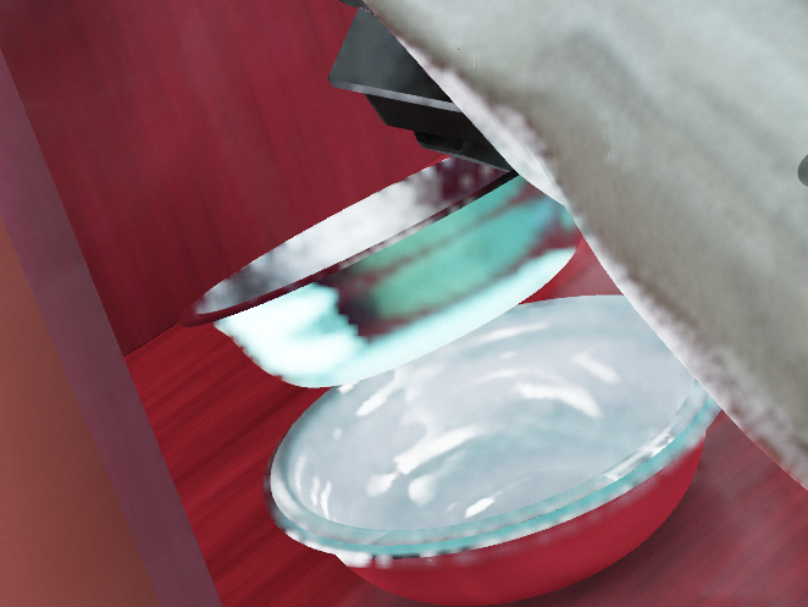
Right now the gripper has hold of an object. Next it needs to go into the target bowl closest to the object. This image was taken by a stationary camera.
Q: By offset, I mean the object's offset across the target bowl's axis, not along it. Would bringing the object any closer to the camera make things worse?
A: No
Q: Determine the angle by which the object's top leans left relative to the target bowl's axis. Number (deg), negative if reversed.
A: 8
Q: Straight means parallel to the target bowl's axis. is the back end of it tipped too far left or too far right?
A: left
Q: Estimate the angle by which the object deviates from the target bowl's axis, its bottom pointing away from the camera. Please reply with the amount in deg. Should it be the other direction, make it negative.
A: -16
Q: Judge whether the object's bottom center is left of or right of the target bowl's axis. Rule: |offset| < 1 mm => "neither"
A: left
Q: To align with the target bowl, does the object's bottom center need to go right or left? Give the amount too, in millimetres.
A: right, 6.2 mm
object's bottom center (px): (444, 324)
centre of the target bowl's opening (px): (490, 410)
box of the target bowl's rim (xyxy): [288, 304, 694, 529]
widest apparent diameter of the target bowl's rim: 424 px
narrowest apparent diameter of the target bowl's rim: 189 px
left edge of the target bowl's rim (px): (288, 478)
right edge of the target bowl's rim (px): (692, 342)
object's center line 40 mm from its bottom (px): (396, 230)
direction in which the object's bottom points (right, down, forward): [0.44, 0.87, 0.19]
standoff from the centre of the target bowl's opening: 38.0 mm
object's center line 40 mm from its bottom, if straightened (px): (412, 231)
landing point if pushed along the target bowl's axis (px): (473, 410)
